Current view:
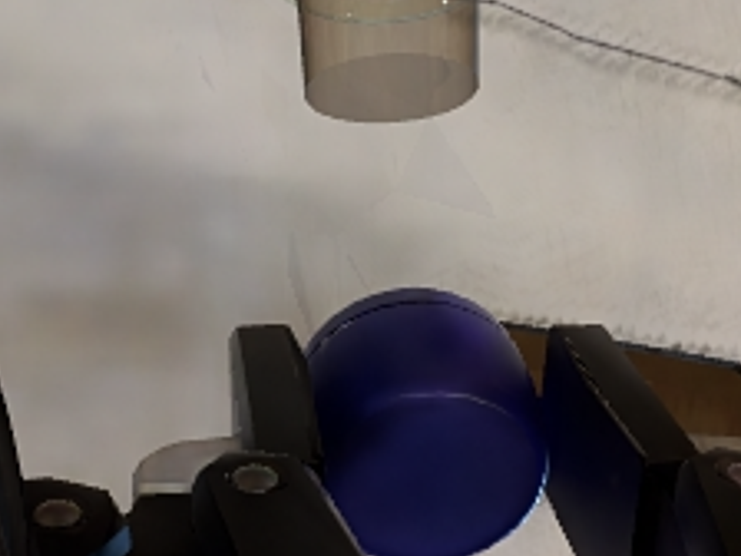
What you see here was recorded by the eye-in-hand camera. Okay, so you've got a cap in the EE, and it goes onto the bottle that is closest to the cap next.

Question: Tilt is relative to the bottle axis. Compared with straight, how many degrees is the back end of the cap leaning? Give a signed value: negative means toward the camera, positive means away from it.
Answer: -43°
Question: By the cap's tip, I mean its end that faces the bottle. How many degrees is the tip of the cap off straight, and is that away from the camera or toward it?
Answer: 43°, away from the camera
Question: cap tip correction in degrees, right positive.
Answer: 7
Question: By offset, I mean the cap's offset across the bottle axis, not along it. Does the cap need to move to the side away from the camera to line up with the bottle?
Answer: No
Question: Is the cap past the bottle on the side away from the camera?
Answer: Yes
